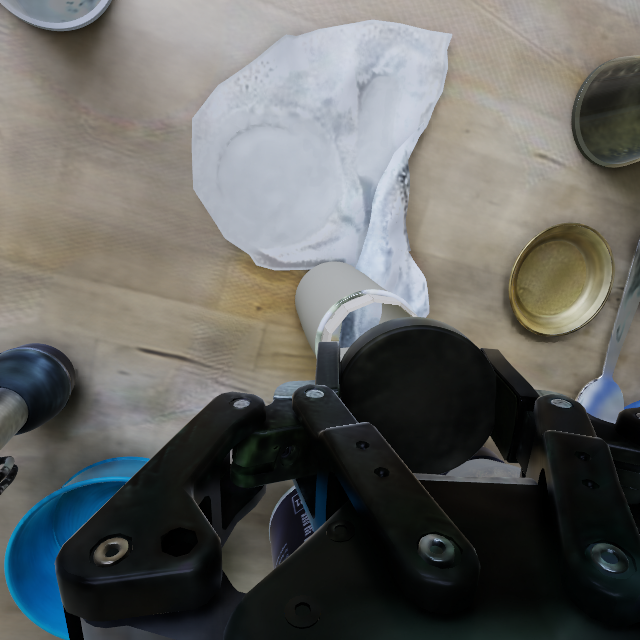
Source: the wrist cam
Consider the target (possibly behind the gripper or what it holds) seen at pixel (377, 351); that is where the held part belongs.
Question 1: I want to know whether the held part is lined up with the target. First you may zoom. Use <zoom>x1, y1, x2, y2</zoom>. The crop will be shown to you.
<zoom>280, 240, 540, 500</zoom>
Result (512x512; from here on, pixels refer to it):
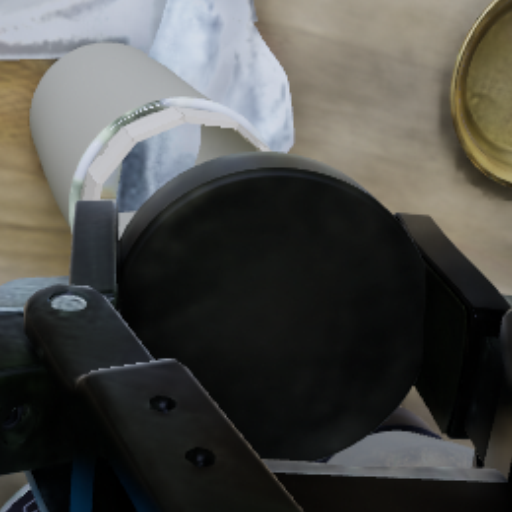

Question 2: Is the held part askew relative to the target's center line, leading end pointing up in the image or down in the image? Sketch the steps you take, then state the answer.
Leading end at (256, 294)
10 mm back along its center line: (267, 317)
If it were straight, that would be at (278, 319)
The difference has a component of 2.7 px up in the image
At about 5.79 px/mm, that's 2.7 / 5.79 = 0.5 mm
Its tail end leans asin(0.5 / 10) = 3° that way, so its leading end points down in the image
Final answer: Down

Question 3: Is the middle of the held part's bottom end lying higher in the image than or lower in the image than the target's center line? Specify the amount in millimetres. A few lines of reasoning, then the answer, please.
Leading end at (256, 294), target at (192, 219)
Gap along the axis ≈ 39.3 mm
Pushed straight on, it lands at (189, 221)
Its miss has a component of 1.3 px down in the image
Scale that way ≈ 4.51 px/mm
Offset = 1.3 / 4.51 = 0.3 mm
Final answer: 0.3 mm lower

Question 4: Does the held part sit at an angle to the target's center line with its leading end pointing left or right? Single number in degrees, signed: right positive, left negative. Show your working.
Leading end at (256, 294)
10 mm back along its center line: (267, 317)
If it were straight, that would be at (278, 319)
The difference has a component of 10.8 px left
At about 5.97 px/mm, that's 10.8 / 5.97 = 1.8 mm
Its tail end leans asin(1.8 / 10) = 10° that way, so its leading end points right
Final answer: 10

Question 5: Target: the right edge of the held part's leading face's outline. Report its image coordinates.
(406, 294)

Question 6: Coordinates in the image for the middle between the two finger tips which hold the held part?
(244, 251)

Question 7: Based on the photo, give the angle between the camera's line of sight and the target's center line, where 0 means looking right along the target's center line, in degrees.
25

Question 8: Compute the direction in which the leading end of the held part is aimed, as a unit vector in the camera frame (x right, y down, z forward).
[0.01, -0.21, 0.98]
